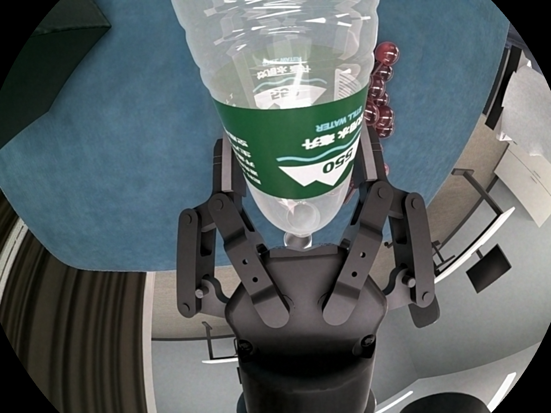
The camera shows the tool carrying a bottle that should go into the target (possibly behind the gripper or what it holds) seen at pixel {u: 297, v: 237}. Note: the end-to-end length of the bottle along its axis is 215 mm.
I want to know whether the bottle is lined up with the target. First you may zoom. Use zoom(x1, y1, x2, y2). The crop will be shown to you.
zoom(190, 140, 360, 310)
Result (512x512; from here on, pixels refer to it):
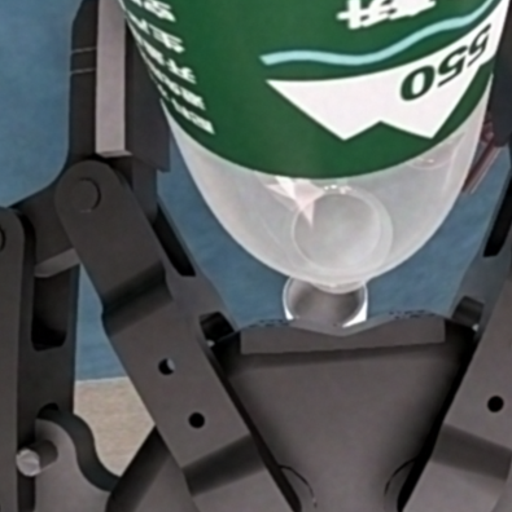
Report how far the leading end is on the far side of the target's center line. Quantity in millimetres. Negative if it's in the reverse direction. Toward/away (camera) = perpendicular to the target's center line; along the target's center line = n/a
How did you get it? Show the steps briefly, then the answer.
Leading end at (338,255), target at (324,294)
Gap along the axis ≈ 35.5 mm
Pushed straight in, it lands at (341,311)
Its miss has a component of 18.1 px to the near side
Scale that way ≈ 2.27 px/mm
Offset = 18.1 / 2.27 = 8.0 mm
=> -8.0
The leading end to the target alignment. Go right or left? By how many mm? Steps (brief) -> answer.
Leading end at (338,255), target at (324,294)
Gap along the axis ≈ 35.5 mm
Pushed straight in, it lands at (341,311)
Its miss has a component of 15.5 px right
Scale that way ≈ 2.67 px/mm
Offset = 15.5 / 2.67 = 5.8 mm
=> 5.8 mm left
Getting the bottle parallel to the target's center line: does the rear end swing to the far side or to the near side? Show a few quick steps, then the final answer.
Leading end at (338,255)
50 mm back along its center line: (333,177)
If it were straight, that would be at (331,144)
The difference has a component of 29.7 px to the near side
At about 2.76 px/mm, that's 29.7 / 2.76 = 10.8 mm
Its rear end leans asin(10.8 / 50) = 12° that way, so its leading end points to the far side
=> Far side
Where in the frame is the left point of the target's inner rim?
(288,297)
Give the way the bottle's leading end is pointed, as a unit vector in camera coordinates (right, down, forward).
[0.14, 0.48, 0.87]
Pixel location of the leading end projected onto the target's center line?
(319,237)
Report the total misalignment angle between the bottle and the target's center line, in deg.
12
